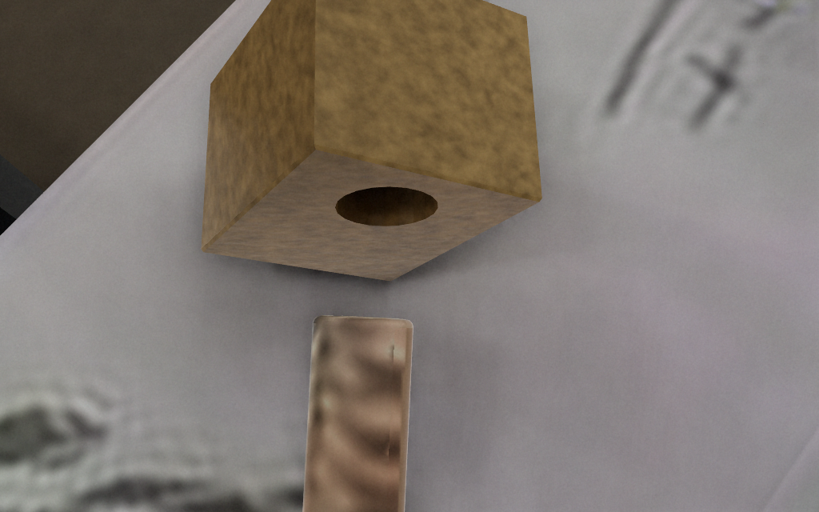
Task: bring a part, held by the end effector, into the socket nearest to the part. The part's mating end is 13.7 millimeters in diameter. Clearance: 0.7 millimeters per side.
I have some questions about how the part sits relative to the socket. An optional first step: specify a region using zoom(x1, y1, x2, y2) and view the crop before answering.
zoom(200, 52, 660, 512)
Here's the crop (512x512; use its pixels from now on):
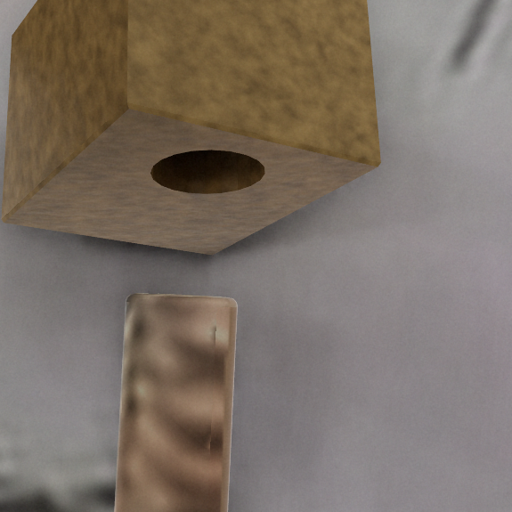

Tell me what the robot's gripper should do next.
Tilt the part's rear end 4° to the right and 16° toward the viewer, pivoting on its leading end. Move the part 3.5 mm to the right and 3.0 mm away from the viewer. Then slide it straight in.
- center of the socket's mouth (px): (207, 173)
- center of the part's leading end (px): (182, 295)
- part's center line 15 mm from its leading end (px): (175, 418)
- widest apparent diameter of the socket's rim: 113 px
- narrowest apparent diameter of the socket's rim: 43 px
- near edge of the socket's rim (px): (208, 149)
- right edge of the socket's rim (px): (265, 172)
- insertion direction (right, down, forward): [-0.03, -0.94, 0.33]
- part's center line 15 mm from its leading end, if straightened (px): (183, 418)
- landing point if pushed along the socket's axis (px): (180, 164)
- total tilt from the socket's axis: 16°
